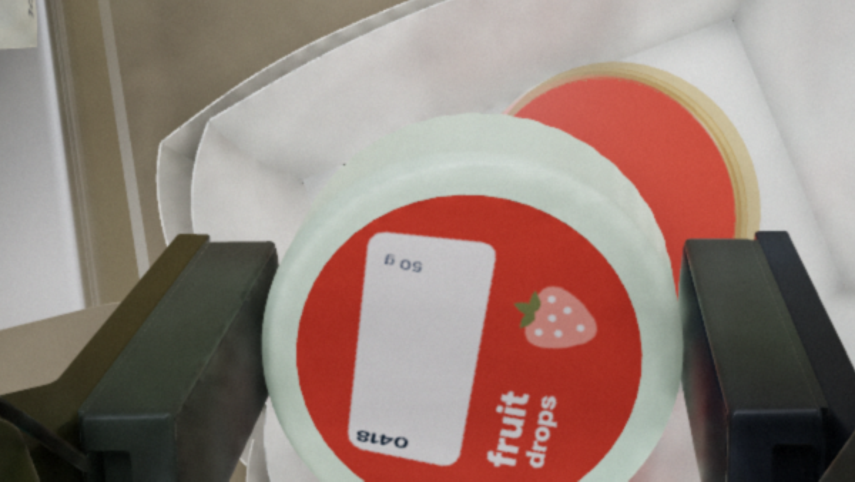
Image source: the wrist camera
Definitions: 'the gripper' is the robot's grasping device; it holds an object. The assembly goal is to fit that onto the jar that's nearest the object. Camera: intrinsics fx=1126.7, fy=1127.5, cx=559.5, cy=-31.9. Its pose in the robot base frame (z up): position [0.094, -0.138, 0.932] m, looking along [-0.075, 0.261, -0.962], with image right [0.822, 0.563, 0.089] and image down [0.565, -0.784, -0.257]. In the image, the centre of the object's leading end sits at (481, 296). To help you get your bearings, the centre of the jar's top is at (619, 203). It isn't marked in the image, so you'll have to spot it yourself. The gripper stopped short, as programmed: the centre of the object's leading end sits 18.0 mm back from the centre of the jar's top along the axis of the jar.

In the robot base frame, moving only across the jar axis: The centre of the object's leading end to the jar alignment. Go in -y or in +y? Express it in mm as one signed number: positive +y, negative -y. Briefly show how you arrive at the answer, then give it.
Move right ≈ 22.8 mm, along [0.83, 0.57, 0.00]
Move down in the image ≈ -14.2 mm, along [0.57, -0.83, 0.00]
y: 22.8 × 0.57 + -14.2 × -0.83 = 24.8 mm
Final answer: 24.8

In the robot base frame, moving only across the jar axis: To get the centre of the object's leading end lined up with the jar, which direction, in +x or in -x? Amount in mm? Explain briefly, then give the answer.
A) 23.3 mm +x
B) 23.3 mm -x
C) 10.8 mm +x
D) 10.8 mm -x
Move right ≈ 22.8 mm, along [0.83, 0.57, 0.00]
Move down in the image ≈ -14.2 mm, along [0.57, -0.83, 0.00]
x: 22.8 × 0.83 + -14.2 × 0.57 = 10.8 mm
Final answer: C

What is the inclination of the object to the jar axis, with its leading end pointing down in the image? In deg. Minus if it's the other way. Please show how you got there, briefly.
Leading end at (481, 296)
10 mm back along its center line: (475, 330)
If it were straight, that would be at (482, 298)
The difference has a component of 32.7 px down in the image
At about 7.74 px/mm, that's 32.7 / 7.74 = 4.2 mm
Its rear end leans asin(4.2 / 10) = 25° that way, so its leading end points up in the image
Final answer: -25

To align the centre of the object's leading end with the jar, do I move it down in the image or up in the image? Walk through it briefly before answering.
Leading end at (481, 296), jar at (619, 203)
Gap along the axis ≈ 18.0 mm
Pushed straight on, it lands at (478, 294)
Its miss has a component of 90.4 px down in the image
Scale that way ≈ 6.38 px/mm
Offset = 90.4 / 6.38 = 14.2 mm
Final answer: up

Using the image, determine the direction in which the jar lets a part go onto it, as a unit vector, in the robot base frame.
[0.00, 0.00, -1.00]

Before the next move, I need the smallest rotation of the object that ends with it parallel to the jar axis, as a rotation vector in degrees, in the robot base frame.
[-23, -10, 0]
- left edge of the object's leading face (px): (288, 289)
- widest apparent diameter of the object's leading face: 385 px
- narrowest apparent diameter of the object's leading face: 357 px
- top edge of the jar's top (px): (617, 60)
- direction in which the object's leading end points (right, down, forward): [0.00, -0.17, 0.98]
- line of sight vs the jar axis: 9°
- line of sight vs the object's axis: 27°
